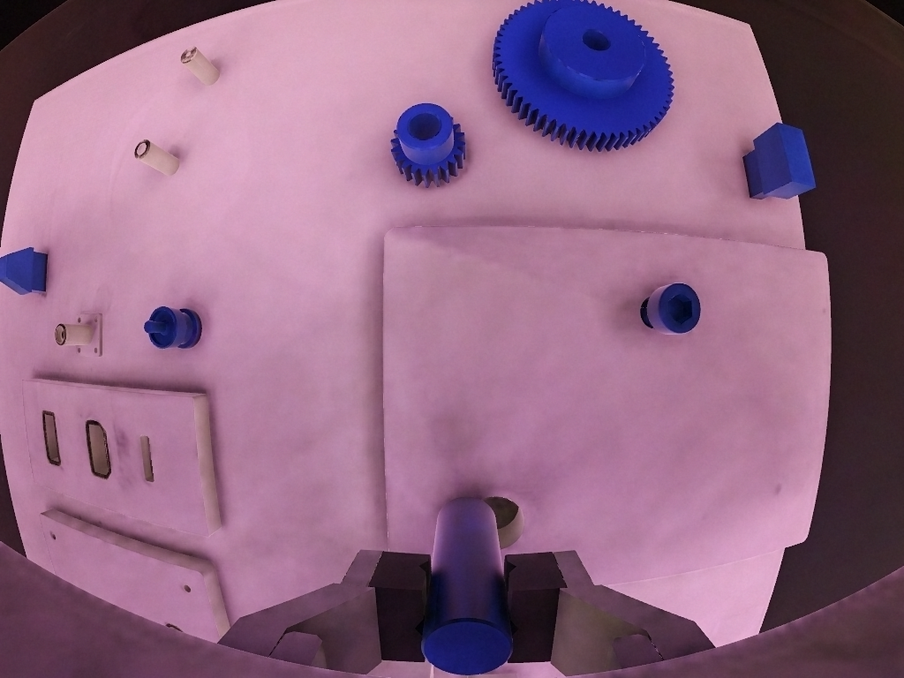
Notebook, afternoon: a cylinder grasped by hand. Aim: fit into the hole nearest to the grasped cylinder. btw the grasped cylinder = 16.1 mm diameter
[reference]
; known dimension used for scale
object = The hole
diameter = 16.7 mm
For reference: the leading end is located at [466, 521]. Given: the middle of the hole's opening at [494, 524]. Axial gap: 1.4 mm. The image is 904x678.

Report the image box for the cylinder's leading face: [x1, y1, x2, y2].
[437, 495, 495, 545]
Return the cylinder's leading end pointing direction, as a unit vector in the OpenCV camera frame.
[0.03, -0.08, 1.00]
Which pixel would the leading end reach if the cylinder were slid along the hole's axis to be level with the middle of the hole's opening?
[466, 519]
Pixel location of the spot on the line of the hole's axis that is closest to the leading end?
[494, 526]
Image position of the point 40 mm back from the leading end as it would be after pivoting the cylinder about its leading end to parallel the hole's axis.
[465, 605]
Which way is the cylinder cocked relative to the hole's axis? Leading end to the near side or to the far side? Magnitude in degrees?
near side, 5°
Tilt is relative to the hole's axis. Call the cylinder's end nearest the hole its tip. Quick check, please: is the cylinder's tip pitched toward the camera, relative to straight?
Yes
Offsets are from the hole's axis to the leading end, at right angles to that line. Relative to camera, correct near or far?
Far
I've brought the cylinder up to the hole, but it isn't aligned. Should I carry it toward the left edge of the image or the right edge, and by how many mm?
The right edge, 7.6 mm
